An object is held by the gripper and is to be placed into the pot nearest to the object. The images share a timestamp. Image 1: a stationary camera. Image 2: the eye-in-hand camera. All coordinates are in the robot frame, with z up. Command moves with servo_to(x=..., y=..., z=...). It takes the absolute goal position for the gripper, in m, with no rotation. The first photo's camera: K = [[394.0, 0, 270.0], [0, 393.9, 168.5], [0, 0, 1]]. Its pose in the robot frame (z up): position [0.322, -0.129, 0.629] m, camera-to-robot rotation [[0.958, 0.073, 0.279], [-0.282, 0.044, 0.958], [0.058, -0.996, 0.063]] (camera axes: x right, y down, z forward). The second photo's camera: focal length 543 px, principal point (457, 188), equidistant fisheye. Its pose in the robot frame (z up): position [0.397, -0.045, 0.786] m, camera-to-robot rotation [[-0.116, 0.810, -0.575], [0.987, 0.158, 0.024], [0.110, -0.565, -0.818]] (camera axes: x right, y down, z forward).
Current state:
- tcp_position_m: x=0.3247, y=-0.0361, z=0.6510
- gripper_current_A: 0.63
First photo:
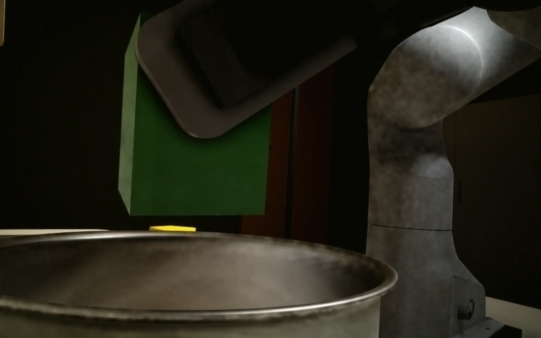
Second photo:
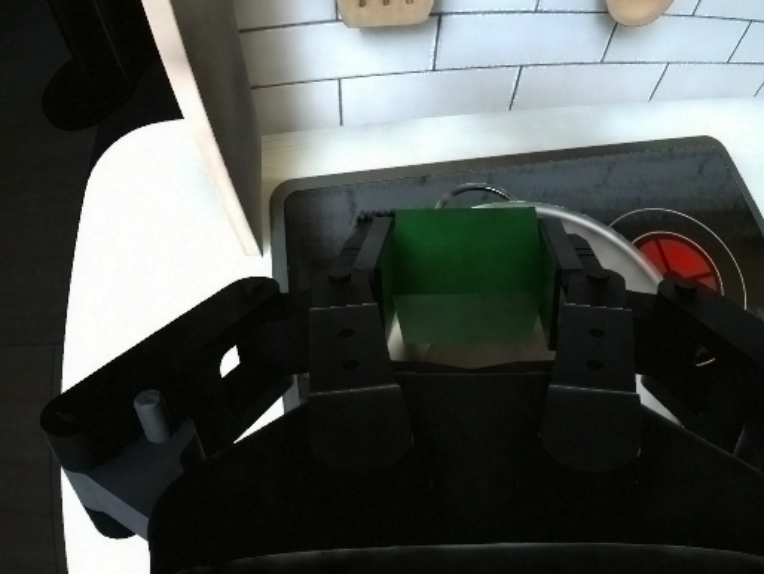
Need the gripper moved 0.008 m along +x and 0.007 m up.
servo_to(x=0.3327, y=-0.0361, z=0.6580)

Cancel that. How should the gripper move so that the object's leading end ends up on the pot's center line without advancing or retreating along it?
servo_to(x=0.3301, y=-0.0078, z=0.6510)
